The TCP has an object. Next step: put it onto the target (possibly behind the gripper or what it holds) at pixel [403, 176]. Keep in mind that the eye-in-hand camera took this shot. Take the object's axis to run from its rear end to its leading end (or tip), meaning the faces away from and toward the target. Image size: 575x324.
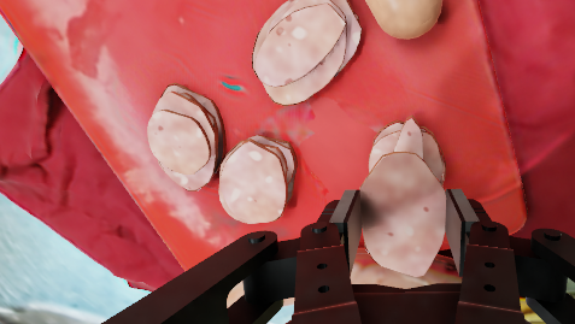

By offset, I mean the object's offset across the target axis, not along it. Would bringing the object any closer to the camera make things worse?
Yes

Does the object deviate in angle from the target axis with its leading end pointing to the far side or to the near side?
Far side

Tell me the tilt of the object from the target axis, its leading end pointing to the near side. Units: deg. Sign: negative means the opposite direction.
-9

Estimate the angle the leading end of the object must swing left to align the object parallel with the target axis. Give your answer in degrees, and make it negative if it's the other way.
-5

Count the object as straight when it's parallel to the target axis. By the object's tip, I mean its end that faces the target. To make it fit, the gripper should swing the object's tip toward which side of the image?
Right

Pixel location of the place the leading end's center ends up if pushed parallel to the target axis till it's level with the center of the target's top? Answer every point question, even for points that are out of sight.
(410, 176)

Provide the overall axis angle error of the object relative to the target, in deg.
10 degrees
